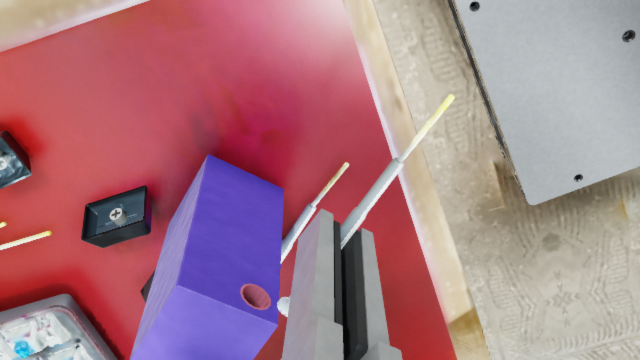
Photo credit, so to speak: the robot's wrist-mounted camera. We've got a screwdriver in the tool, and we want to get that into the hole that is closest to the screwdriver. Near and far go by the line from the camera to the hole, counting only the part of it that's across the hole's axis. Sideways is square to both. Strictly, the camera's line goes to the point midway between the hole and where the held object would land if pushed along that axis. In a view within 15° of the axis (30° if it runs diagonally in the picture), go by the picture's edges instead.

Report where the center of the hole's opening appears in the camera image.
[255, 296]

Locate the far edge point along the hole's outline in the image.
[261, 289]

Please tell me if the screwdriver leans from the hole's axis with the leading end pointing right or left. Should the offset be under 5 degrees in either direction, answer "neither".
neither

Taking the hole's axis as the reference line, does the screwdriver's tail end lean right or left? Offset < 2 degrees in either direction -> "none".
none

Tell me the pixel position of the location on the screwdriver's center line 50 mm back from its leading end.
[374, 194]

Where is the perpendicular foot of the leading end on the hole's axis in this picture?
[256, 295]

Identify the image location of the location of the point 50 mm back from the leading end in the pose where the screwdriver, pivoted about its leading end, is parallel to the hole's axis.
[371, 193]

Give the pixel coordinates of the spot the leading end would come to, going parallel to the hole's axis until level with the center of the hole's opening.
[285, 310]

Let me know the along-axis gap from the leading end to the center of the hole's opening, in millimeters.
0.5 mm

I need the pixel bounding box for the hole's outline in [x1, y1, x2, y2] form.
[242, 285, 268, 308]

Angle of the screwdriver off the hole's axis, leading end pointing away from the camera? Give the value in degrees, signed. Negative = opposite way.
-1
